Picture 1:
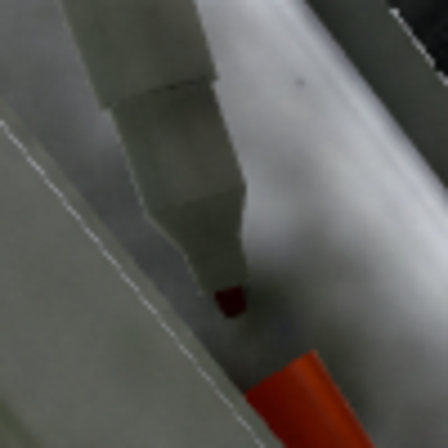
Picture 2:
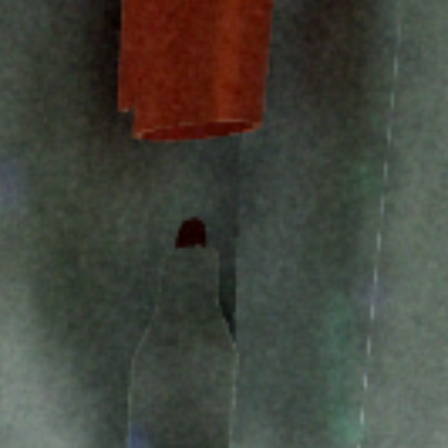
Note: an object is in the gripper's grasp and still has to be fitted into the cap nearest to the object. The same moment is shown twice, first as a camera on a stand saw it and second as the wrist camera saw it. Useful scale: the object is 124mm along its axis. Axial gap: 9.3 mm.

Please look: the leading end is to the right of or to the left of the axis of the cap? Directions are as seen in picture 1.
right
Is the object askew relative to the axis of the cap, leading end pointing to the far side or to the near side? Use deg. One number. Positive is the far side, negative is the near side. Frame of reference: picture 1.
+8
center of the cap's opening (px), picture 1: (264, 381)
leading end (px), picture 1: (236, 316)
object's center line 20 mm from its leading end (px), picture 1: (186, 171)
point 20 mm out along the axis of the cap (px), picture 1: (181, 256)
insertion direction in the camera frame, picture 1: [0.53, 0.84, 0.11]
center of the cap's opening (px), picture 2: (196, 131)
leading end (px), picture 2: (192, 219)
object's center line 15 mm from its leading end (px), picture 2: (184, 350)
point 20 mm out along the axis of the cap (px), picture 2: (182, 317)
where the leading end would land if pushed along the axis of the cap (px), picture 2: (199, 128)
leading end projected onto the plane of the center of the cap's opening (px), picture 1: (274, 374)
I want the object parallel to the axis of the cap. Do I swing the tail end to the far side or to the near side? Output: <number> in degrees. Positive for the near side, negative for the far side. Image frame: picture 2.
-16
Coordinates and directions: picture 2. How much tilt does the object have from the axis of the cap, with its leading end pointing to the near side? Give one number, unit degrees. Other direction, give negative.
-16
